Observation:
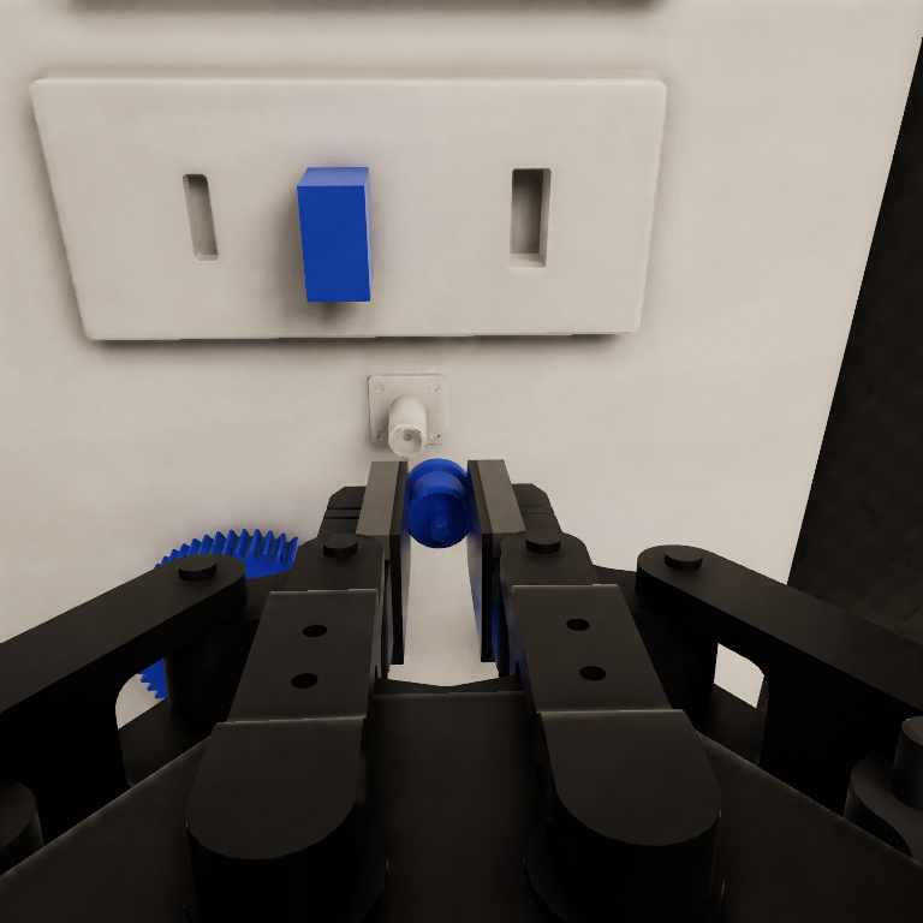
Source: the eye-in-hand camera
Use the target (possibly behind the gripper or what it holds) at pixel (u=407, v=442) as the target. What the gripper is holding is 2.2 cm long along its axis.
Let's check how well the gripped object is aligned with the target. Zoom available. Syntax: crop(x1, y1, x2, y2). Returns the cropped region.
crop(360, 370, 590, 600)
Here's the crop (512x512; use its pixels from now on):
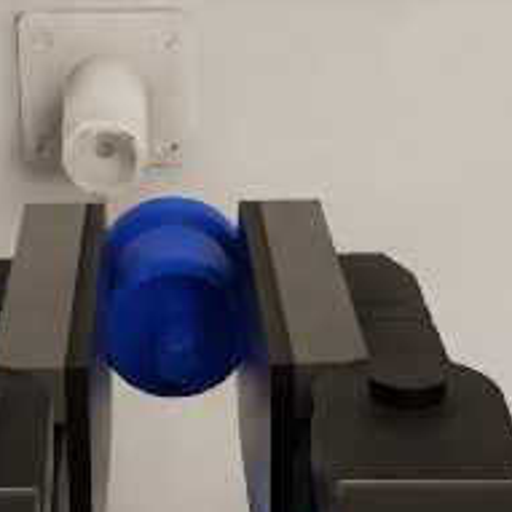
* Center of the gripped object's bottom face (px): (172, 266)
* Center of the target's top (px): (104, 160)
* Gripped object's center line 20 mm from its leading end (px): (175, 357)
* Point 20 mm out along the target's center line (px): (102, 270)
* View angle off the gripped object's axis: 21°
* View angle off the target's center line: 29°
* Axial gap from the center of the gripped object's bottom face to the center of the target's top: 0.016 m
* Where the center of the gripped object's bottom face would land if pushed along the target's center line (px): (168, 180)
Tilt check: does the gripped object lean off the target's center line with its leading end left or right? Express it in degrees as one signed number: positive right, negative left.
1
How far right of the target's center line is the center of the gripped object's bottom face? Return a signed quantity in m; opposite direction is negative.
0.006
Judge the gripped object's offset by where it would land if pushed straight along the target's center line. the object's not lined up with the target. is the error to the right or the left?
to the right
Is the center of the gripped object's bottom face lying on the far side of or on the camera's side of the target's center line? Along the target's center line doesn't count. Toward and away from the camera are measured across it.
Far side
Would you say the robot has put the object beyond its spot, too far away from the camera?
Yes
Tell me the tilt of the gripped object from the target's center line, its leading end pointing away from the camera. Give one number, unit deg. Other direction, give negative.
10
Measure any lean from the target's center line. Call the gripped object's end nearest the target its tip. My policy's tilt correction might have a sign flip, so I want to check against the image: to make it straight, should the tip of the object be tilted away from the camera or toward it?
The tip should be tilted toward the camera.
